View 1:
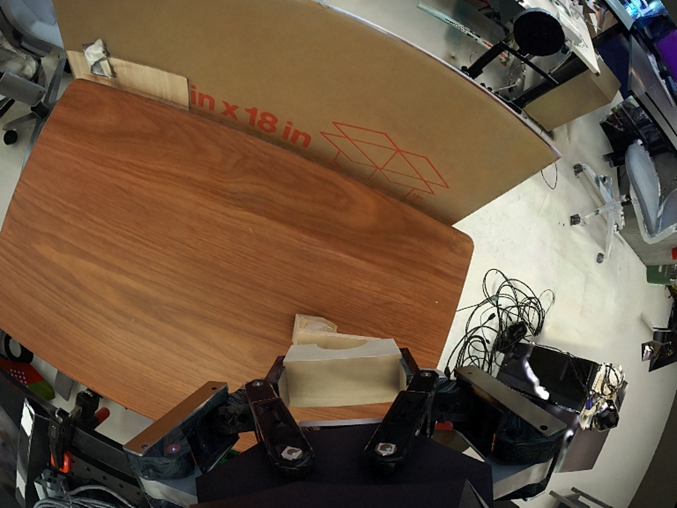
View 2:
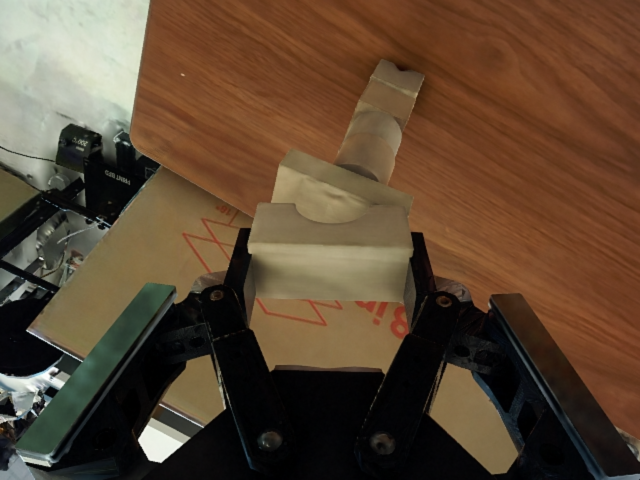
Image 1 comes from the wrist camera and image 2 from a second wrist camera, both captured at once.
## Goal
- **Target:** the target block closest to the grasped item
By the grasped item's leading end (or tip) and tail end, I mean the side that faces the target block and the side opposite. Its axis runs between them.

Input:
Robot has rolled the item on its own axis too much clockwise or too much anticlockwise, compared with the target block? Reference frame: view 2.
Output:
anticlockwise

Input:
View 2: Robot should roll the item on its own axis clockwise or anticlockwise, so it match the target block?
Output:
clockwise

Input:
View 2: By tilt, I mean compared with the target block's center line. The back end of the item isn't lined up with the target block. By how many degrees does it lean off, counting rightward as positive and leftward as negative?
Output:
+14°

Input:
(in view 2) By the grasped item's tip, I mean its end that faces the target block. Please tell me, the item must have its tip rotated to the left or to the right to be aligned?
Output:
To the right.

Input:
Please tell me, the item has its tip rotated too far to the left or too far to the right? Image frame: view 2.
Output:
Too far to the left.

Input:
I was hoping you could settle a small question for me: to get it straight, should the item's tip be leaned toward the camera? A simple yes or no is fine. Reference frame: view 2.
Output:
Yes

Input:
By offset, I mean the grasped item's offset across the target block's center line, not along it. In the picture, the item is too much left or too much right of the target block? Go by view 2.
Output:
Too much right
